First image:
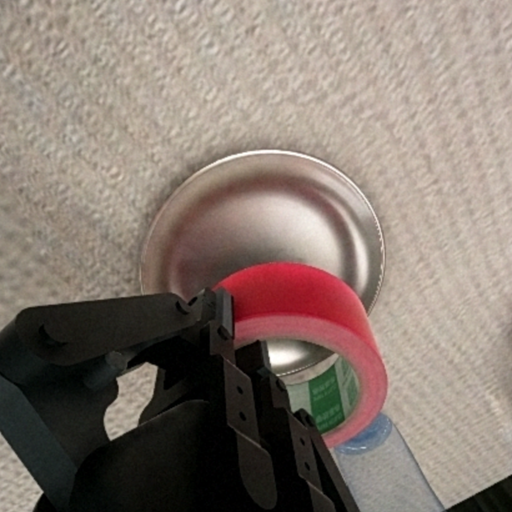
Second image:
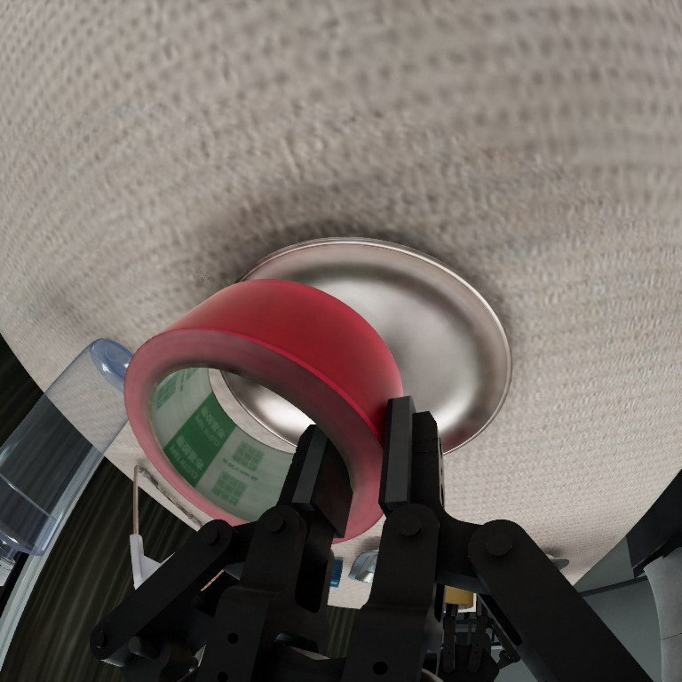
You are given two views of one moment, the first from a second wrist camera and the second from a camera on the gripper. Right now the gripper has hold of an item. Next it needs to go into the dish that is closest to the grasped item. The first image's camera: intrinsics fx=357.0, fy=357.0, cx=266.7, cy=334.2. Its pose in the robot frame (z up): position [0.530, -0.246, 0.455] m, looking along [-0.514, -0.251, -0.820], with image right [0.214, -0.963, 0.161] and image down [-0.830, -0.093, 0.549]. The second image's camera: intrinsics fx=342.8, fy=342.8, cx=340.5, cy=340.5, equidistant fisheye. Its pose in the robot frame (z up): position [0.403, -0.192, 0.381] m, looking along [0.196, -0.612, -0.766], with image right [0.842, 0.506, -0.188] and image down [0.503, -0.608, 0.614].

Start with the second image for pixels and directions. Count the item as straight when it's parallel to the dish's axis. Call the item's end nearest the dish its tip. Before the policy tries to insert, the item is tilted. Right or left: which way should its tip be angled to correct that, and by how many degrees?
Left, 4 degrees
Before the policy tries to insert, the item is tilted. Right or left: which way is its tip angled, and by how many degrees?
Right, 4 degrees
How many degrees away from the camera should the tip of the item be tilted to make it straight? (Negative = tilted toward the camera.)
-10°
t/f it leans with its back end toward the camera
true
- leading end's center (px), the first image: [281, 341]
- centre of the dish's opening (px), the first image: [268, 286]
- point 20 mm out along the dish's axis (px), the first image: [274, 303]
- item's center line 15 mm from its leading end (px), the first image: [281, 358]
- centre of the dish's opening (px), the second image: [355, 386]
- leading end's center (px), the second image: [283, 392]
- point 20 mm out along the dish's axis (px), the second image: [347, 420]
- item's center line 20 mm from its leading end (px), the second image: [265, 421]
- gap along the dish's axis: 13.7 mm
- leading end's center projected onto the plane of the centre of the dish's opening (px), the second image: [292, 371]
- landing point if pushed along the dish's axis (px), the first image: [276, 328]
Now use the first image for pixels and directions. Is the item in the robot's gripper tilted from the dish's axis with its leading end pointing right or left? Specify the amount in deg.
right, 11°
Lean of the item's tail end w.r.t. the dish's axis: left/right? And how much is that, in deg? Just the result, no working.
left, 11°
